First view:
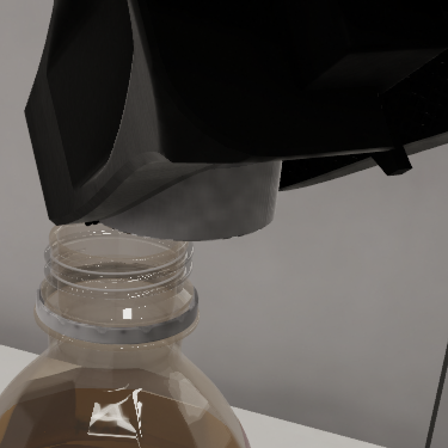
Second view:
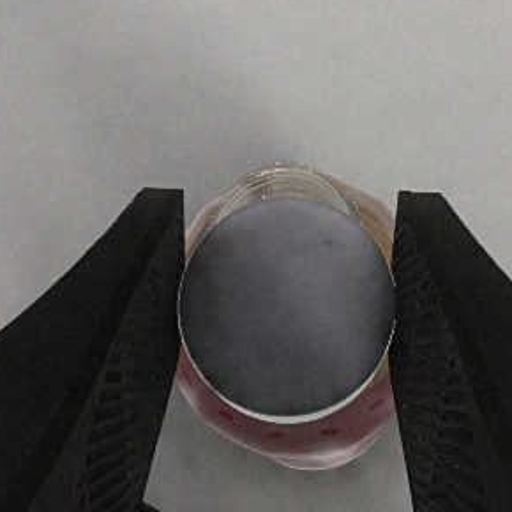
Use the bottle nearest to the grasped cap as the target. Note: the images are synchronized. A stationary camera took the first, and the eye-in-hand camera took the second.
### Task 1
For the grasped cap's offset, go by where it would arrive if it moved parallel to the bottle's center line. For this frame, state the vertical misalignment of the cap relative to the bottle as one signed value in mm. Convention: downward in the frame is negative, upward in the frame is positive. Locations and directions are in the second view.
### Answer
-16.0 mm

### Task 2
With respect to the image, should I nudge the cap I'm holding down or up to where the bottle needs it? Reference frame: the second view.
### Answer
up

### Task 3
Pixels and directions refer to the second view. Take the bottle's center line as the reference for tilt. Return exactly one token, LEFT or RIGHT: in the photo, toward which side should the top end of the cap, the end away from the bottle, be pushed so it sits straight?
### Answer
LEFT

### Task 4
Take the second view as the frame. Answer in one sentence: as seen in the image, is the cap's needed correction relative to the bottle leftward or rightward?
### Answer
Its needed correction is leftward.

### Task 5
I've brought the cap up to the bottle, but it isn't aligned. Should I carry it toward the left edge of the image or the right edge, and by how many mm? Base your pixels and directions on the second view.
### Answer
The left edge, 1.7 mm
